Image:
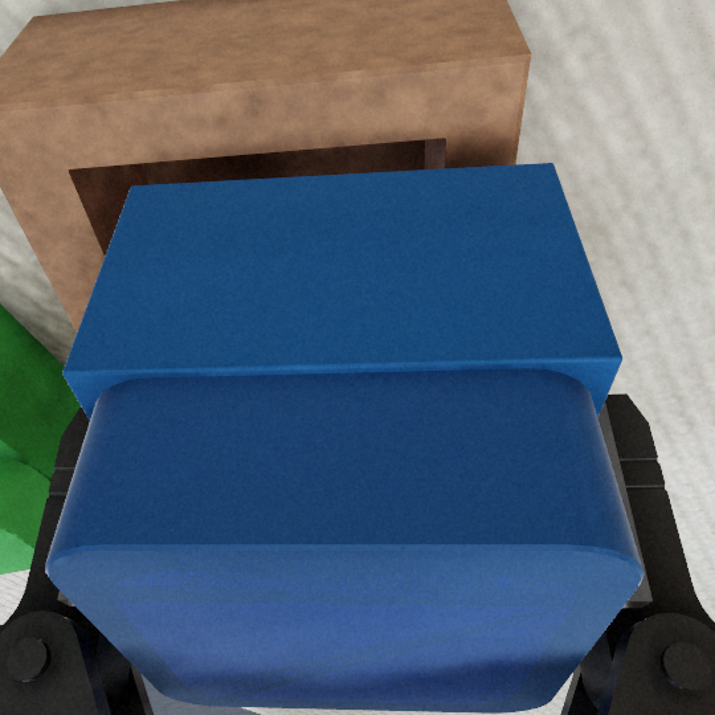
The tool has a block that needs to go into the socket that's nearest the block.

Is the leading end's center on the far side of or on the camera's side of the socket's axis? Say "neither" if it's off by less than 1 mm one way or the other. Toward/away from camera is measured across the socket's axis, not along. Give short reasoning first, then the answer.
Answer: Leading end at [345, 323], socket at [278, 297]
Gap along the axis ≈ 12.9 mm
Pushed straight in, it lands at [344, 277]
Its miss has a component of 23.3 px towards the camera
Scale that way ≈ 3.79 px/mm
Offset = 23.3 / 3.79 = 6.1 mm
Answer: Camera's side
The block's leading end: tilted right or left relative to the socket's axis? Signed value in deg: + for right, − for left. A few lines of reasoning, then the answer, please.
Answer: Leading end at [345, 323]
50 mm back along its center line: [343, 588]
If it were straight, that would be at [346, 584]
The difference has a component of 2.5 px left
At about 7.44 px/mm, that's 2.5 / 7.44 = 0.3 mm
Its rear end leans asin(0.3 / 50) = 0° that way
Answer: 0
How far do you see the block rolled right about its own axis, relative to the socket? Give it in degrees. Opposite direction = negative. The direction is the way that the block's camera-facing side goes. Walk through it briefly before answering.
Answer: Across its leading end, its midline runs from [178, 328] to [519, 317]
Matched to the socket, that would run from [179, 331] to [520, 315]
So it's rolled about 1° right
Answer: +1
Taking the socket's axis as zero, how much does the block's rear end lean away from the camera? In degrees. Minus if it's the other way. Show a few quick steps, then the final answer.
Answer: If it were straight, the block would be seen about 44° from end-on
It's seen about 46° from end-on
Its rear end leans 46 - 44 = 2° away from the camera, so its leading end points towards the camera
Answer: +2
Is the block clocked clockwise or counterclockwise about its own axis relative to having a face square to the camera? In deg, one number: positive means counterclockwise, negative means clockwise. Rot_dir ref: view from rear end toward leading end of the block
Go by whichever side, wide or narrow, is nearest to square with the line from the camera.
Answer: +3
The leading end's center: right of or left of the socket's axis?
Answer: Right
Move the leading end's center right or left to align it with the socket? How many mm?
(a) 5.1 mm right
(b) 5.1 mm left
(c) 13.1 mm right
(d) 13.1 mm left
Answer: d
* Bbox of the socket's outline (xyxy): [67, 137, 446, 403]
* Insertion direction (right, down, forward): [0.04, -0.75, 0.66]
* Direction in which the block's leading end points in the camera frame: [0.04, -0.77, 0.64]
